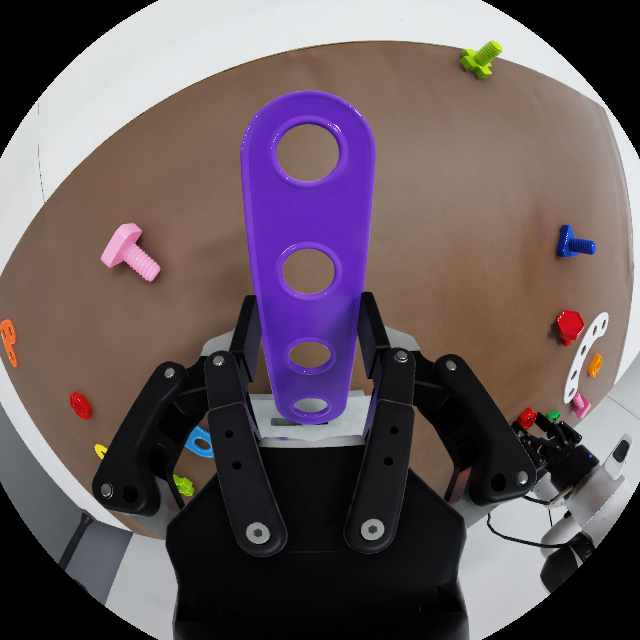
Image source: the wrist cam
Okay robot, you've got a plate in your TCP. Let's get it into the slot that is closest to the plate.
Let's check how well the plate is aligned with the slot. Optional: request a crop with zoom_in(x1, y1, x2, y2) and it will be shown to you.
zoom_in(190, 140, 490, 440)
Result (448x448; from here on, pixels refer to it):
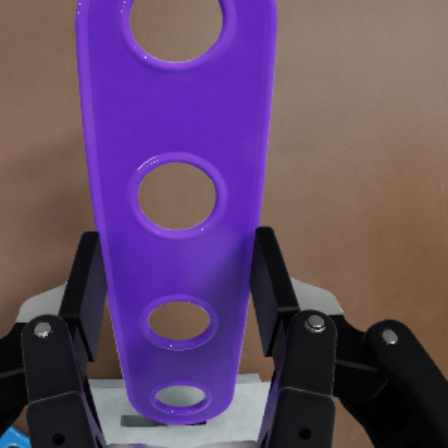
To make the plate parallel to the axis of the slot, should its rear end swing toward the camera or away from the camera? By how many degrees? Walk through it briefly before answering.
If it were straight, the plate would be seen about 25° from end-on
It's seen about 29° from end-on
Its rear end leans 29 - 25 = 4° away from the camera, so its leading end points toward the camera
Answer: toward, 4°
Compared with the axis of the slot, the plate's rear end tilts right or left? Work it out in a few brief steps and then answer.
Leading end at [181, 422]
50 mm back along its center line: [180, 366]
If it were straight, that would be at [177, 373]
The difference has a component of 3.6 px right
At about 2.3 px/mm, that's 3.6 / 2.3 = 1.6 mm
Its rear end leans asin(1.6 / 50) = 2° that way, so its leading end points left
Answer: right
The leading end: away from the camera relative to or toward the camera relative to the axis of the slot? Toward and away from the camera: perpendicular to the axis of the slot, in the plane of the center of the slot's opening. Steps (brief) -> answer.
Leading end at [181, 422], slot at [163, 420]
Gap along the axis ≈ 11.3 mm
Pushed straight in, it lands at [181, 430]
Its miss has a component of 12.1 px toward the camera
Scale that way ≈ 1.55 px/mm
Offset = 12.1 / 1.55 = 7.8 mm
Answer: toward
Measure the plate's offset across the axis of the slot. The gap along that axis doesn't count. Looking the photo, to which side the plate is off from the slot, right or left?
Right
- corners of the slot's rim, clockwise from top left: [120, 415], [206, 413], [207, 424], [119, 426]
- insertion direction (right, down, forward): [0.00, 0.75, 0.66]
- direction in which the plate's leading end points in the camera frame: [-0.02, 0.80, 0.60]
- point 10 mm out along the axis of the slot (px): [161, 412]
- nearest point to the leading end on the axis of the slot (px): [161, 411]
